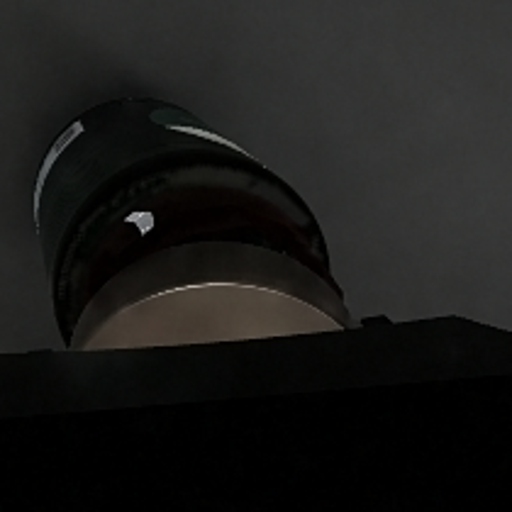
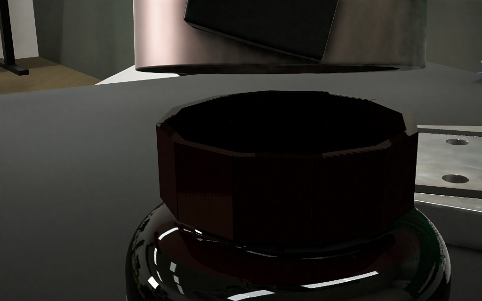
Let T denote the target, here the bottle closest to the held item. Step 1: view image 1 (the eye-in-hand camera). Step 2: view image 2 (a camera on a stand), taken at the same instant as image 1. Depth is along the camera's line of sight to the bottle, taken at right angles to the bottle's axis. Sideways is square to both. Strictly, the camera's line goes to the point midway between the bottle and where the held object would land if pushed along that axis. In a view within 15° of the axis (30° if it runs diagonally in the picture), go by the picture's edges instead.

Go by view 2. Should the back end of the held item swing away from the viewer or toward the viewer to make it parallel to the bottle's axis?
toward

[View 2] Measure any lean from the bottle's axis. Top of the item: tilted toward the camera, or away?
Away

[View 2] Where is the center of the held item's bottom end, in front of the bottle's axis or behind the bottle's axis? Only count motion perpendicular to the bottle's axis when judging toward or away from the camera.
behind
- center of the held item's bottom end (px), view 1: (215, 376)
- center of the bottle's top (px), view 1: (231, 343)
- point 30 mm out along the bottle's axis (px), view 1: (283, 417)
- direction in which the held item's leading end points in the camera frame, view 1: [-0.11, -0.13, 0.99]
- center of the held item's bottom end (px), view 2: (278, 70)
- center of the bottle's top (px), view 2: (286, 117)
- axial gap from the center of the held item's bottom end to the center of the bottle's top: 7.9 mm
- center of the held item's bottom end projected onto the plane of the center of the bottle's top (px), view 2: (278, 110)
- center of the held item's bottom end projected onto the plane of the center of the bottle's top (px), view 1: (205, 358)
